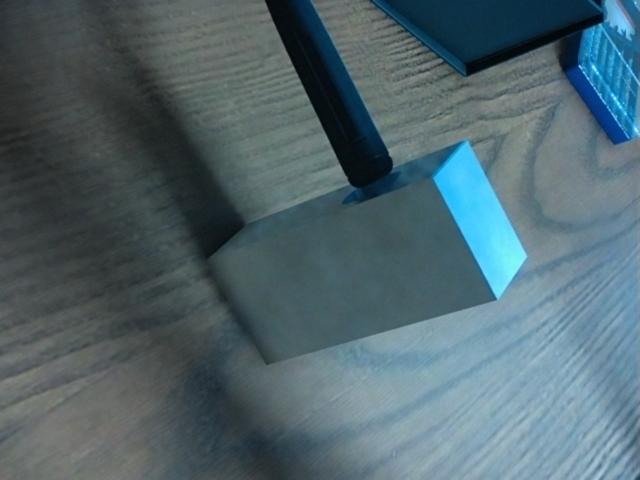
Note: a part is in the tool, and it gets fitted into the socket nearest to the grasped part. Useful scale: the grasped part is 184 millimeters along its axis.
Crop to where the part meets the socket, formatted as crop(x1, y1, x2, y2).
crop(250, 20, 480, 250)
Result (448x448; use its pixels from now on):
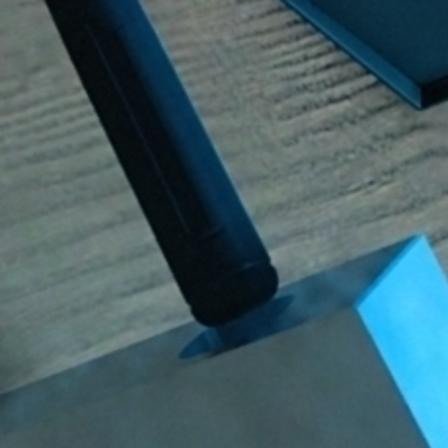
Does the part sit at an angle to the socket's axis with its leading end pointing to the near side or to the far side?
Near side
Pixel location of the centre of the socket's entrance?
(236, 326)
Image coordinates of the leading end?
(245, 315)
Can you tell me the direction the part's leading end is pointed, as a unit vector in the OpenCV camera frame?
[0.43, 0.89, -0.13]
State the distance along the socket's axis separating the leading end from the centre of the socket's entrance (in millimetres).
2
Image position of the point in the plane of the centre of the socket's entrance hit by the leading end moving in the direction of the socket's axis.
(251, 326)
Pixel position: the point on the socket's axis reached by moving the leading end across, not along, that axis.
(230, 316)
